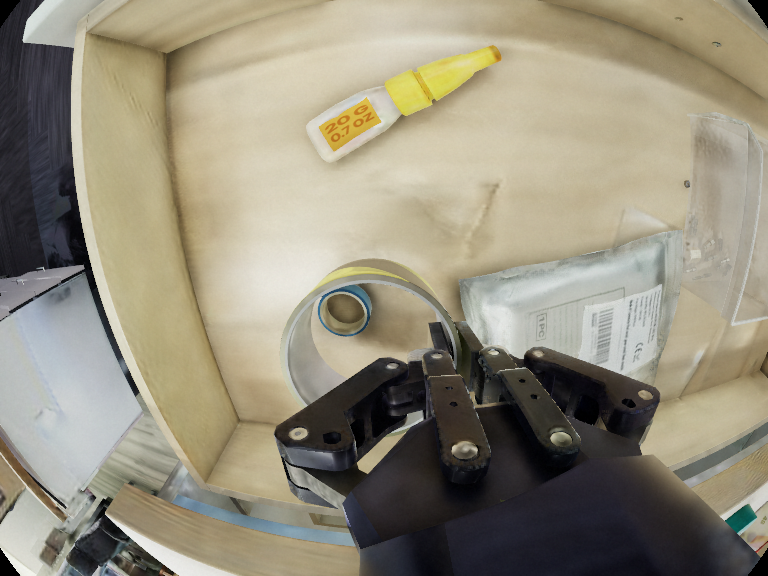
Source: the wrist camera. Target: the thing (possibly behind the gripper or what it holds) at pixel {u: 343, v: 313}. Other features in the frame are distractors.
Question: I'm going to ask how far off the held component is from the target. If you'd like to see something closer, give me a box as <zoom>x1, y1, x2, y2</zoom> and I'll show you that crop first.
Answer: <zoom>300, 230, 520, 450</zoom>
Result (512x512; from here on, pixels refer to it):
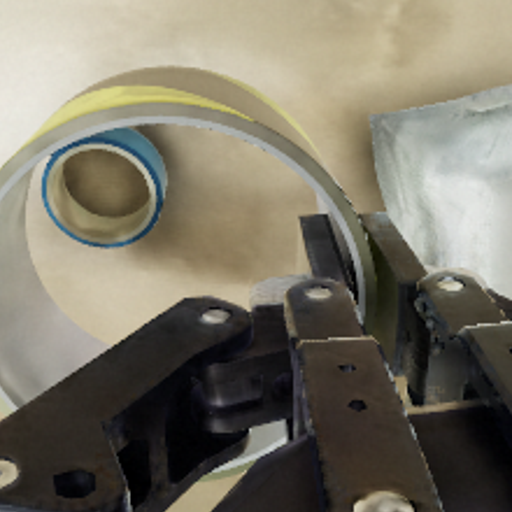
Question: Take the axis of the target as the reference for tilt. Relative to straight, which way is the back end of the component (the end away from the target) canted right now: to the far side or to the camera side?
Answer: Camera side
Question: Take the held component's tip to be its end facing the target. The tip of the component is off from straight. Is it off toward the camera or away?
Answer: away
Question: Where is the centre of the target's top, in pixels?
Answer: (100, 195)
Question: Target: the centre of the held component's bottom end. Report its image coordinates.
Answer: (171, 229)
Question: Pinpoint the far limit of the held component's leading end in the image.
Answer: (126, 364)
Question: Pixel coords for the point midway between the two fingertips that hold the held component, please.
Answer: (339, 253)
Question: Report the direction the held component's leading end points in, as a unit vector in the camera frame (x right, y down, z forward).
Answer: [0.00, -0.21, 0.98]
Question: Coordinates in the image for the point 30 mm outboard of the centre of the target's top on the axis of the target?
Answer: (77, 251)
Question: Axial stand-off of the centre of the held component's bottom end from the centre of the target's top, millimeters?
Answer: 9.9 mm
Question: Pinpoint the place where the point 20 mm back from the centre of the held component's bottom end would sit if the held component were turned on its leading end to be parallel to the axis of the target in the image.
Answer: (162, 270)
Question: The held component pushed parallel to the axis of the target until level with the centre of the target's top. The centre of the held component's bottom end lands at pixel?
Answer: (175, 211)
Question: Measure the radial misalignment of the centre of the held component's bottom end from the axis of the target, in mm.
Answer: 21.1
